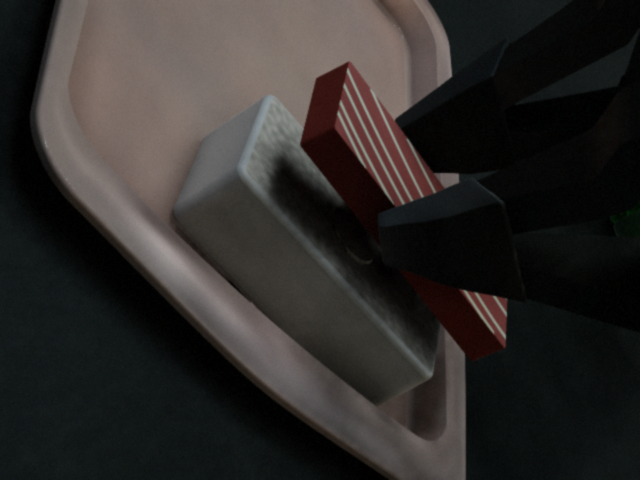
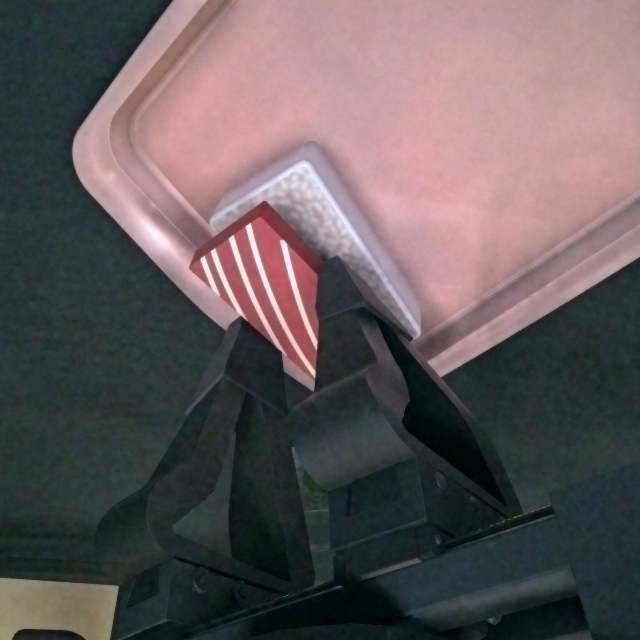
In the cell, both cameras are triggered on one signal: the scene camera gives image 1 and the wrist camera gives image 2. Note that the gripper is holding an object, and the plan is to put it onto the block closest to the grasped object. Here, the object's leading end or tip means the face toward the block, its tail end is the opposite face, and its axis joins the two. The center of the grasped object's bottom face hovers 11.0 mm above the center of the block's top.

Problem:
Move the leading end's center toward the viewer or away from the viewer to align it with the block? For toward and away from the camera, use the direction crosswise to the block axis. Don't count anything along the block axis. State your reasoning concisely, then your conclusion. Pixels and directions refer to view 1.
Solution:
View 1: leading end at (394, 221), block at (354, 233)
View 2: leading end at (312, 307), block at (318, 282)
Let g be the gap along the axis, d the offset away from view 1's camera, and s the offset downward in view 1
s ≈ 2.4 mm
In view 1 it looks 9.5 mm out along the axis: 0.9 g + 0.43 d = 9.5
In view 2 it looks -0.3 mm across the axis (right is positive): 0.94 d + 0.35 s = -0.3
Solving: g = 11.1 mm, d = -1.2 mm
So: Away

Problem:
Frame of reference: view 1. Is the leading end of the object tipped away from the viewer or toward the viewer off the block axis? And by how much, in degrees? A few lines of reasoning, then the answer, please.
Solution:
If it were straight, the object would be seen about 66° from end-on
It's seen about 67° from end-on
Its tail end leans 67 - 66 = 1° away from the viewer, so its leading end points toward the viewer
So: Toward, 1°

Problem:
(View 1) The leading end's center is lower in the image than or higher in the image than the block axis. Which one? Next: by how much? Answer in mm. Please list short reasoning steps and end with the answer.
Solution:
Leading end at (394, 221), block at (354, 233)
Gap along the axis ≈ 11.0 mm
Pushed straight on, it lands at (357, 243)
Its miss has a component of 10.4 px toward the bottom of the picture
Scale that way ≈ 4.25 px/mm
Offset = 10.4 / 4.25 = 2.4 mm
So: Lower, 2.4 mm

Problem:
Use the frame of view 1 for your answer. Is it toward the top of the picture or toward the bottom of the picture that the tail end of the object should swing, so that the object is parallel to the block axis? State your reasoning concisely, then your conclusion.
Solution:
Leading end at (394, 221)
10 mm back along its center line: (431, 205)
If it were straight, that would be at (428, 200)
The difference has a component of 4.8 px toward the bottom of the picture
At about 4.36 px/mm, that's 4.8 / 4.36 = 1.1 mm
Its tail end leans asin(1.1 / 10) = 6° that way, so its leading end points toward the top of the picture
So: Up

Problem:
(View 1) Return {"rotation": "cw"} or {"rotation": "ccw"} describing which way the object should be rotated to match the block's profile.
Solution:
{"rotation": "cw"}

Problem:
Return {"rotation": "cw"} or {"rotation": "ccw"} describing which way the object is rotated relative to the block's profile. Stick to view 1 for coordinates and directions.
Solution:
{"rotation": "ccw"}
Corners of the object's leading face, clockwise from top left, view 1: (314, 74), (476, 286), (471, 362), (299, 145)
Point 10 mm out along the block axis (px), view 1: (387, 213)
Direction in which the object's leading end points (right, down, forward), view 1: [-0.82, 0.37, 0.43]
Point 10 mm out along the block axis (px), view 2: (315, 298)
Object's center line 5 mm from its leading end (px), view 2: (311, 317)
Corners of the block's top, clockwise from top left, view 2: (206, 223), (304, 160), (423, 337), (330, 380)
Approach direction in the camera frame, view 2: [0.10, -0.54, 0.84]
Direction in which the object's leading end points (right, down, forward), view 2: [0.07, -0.62, 0.78]
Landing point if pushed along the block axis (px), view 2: (316, 289)

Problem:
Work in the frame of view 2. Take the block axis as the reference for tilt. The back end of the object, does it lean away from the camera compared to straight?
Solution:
Yes

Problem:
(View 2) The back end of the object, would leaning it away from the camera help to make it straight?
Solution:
No
